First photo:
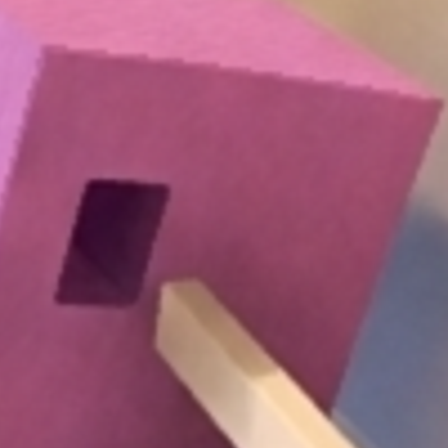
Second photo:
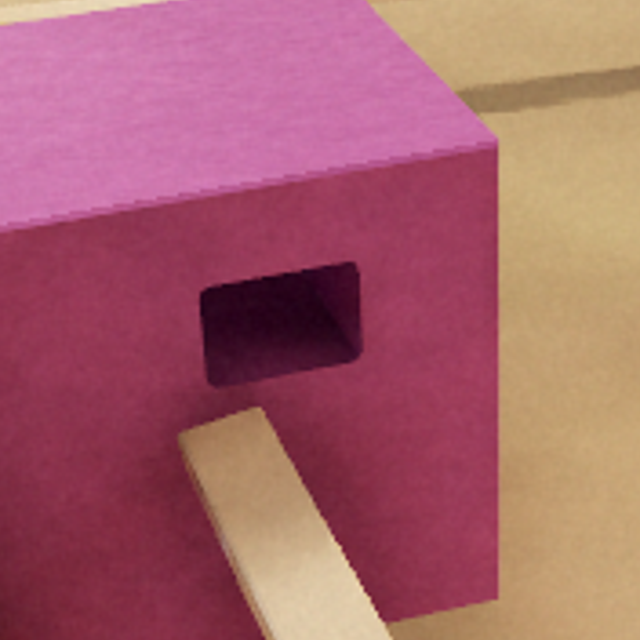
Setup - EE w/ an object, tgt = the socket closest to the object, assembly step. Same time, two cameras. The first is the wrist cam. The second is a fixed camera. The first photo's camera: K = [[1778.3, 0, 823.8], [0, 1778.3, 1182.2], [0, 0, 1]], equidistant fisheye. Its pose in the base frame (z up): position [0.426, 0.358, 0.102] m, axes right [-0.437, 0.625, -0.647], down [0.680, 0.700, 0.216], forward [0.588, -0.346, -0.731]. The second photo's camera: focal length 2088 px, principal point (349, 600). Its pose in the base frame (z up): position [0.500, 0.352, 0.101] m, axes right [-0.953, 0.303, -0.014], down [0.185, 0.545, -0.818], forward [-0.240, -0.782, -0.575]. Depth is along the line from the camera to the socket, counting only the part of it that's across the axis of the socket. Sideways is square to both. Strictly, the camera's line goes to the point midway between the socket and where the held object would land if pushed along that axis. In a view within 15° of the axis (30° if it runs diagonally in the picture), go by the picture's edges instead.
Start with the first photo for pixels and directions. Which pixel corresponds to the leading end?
(176, 313)
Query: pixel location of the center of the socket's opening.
(111, 244)
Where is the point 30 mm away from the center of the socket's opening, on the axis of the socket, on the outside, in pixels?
(279, 409)
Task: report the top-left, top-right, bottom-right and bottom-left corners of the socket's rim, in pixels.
(86, 177), (172, 184), (135, 308), (51, 305)
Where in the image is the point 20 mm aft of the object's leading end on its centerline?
(277, 418)
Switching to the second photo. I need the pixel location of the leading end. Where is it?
(223, 439)
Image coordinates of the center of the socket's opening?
(282, 325)
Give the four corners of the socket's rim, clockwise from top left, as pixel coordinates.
(197, 288), (358, 259), (363, 360), (207, 390)
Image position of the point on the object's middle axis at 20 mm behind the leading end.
(316, 591)
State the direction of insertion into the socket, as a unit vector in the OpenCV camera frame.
[-0.30, -0.54, 0.78]
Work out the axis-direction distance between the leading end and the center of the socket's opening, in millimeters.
1.9 mm
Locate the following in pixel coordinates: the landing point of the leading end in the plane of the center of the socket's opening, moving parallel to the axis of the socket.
(216, 425)
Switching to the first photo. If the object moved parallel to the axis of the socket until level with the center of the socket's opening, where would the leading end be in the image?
(167, 304)
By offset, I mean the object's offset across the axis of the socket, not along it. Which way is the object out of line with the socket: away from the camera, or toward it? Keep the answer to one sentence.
It is out of line away from the camera.
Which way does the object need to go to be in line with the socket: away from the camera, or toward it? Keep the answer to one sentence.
It needs to go toward the camera.
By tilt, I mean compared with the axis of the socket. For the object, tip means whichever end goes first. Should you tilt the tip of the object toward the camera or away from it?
toward
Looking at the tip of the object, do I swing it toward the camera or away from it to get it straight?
Toward
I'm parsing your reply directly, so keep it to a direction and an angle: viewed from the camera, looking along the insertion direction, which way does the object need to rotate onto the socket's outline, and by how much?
clockwise 9°
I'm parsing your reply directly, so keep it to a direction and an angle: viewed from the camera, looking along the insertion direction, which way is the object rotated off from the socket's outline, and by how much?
counterclockwise 9°
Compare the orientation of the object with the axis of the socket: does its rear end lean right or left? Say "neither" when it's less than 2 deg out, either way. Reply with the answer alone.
neither
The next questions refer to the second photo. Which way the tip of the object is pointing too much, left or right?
It points too much to the left.
